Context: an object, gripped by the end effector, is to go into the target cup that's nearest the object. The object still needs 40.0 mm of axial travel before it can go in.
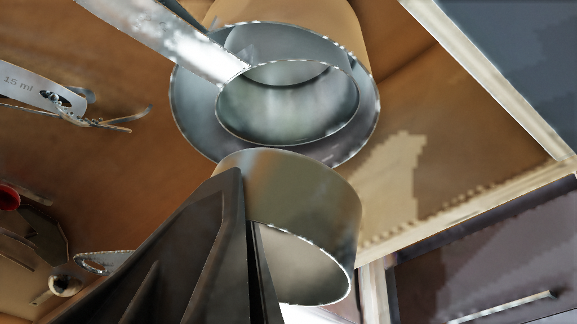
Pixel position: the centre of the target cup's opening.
(275, 110)
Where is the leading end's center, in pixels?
(287, 193)
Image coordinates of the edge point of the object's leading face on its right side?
(360, 210)
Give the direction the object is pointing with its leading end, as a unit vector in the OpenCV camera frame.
[0.25, -0.76, 0.60]
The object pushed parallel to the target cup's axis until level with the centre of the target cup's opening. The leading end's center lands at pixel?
(290, 114)
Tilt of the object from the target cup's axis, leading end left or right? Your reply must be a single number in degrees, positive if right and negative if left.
13
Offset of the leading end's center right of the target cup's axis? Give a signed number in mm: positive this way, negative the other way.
6
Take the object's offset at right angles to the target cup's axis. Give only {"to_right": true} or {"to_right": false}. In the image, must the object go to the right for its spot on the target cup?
{"to_right": false}
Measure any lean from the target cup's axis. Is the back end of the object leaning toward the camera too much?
No
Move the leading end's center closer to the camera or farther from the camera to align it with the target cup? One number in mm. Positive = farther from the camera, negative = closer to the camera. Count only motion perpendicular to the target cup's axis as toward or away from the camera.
-2
